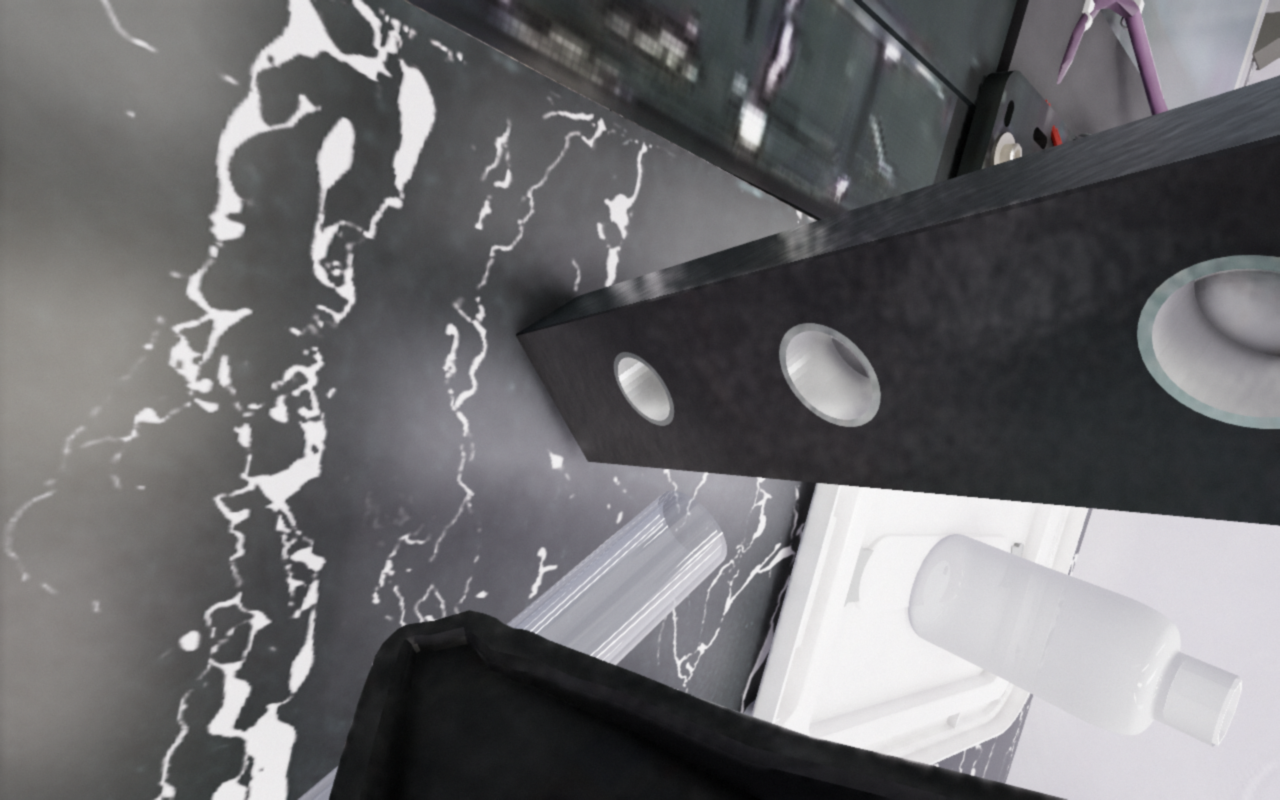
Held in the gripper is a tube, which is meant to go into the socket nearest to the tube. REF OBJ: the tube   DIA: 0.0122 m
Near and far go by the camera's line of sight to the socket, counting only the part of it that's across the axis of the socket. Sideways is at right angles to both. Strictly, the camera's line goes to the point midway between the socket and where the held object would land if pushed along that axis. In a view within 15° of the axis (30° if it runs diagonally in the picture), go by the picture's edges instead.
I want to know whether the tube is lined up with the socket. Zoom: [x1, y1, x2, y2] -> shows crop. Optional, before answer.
[530, 160, 1140, 770]
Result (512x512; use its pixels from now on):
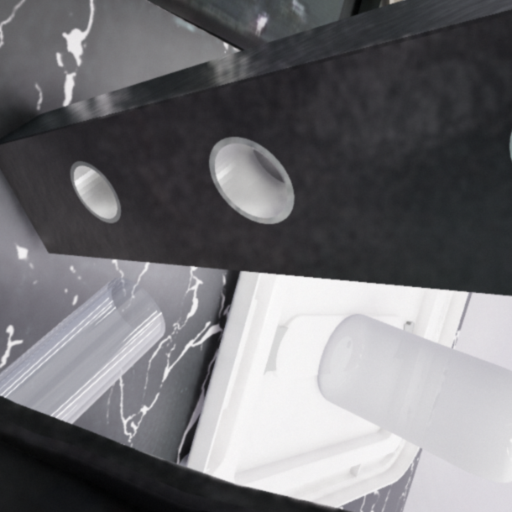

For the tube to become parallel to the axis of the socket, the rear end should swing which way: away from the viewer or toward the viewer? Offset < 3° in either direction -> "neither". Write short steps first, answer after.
Leading end at [135, 309]
20 mm back along its center line: [46, 388]
If it were straight, that would be at [43, 390]
The difference has a component of 3.4 px toward the viewer
At about 1.69 px/mm, that's 3.4 / 1.69 = 2.0 mm
Its rear end leans asin(2.0 / 20) = 6° that way, so its leading end points away from the viewer
Final answer: away

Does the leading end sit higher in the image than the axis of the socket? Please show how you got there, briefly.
Leading end at [135, 309], socket at [249, 181]
Gap along the axis ≈ 34.4 mm
Pushed straight in, it lands at [260, 198]
Its miss has a component of 19.8 px toward the bottom of the picture
Scale that way ≈ 5.39 px/mm
Offset = 19.8 / 5.39 = 3.7 mm
Final answer: no

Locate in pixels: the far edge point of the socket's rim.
[229, 199]

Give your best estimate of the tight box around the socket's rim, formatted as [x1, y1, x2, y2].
[214, 143, 287, 217]

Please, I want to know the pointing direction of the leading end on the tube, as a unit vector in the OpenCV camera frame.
[0.68, -0.49, 0.55]
